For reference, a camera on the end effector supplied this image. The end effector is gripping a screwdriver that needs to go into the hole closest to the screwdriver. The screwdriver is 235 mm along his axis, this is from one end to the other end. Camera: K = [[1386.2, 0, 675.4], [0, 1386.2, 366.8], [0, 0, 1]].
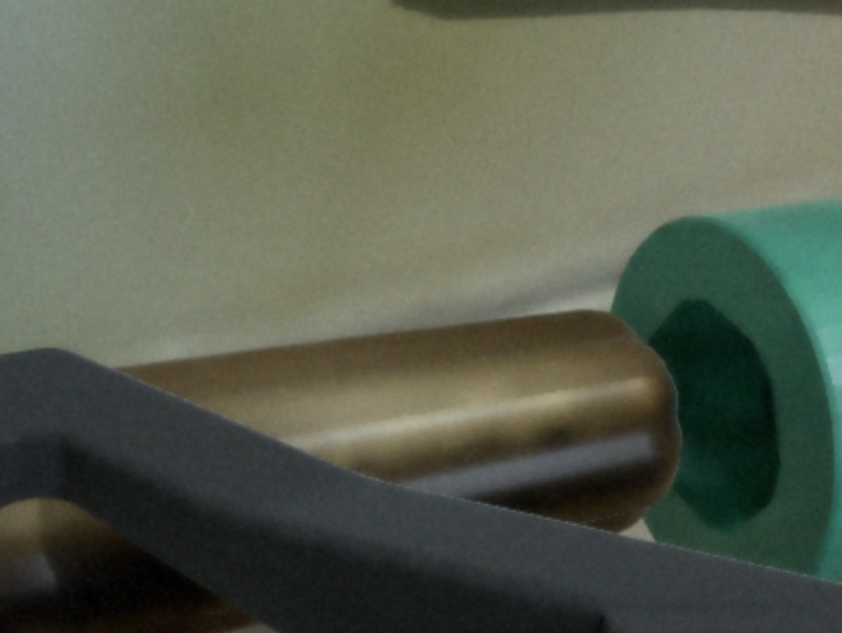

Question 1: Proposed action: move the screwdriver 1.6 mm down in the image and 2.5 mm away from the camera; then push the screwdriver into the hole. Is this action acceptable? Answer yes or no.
Yes. It's already straight, so go ahead.
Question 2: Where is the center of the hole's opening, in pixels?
(707, 416)
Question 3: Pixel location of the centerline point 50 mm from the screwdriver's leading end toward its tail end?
(138, 505)
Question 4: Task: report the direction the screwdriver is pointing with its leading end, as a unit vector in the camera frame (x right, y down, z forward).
[0.85, -0.14, 0.51]
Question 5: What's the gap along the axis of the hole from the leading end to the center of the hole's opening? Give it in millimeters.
7.4 mm
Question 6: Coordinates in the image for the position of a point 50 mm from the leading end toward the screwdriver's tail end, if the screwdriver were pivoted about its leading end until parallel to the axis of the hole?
(144, 521)
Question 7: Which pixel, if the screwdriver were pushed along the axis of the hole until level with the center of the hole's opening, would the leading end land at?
(716, 398)
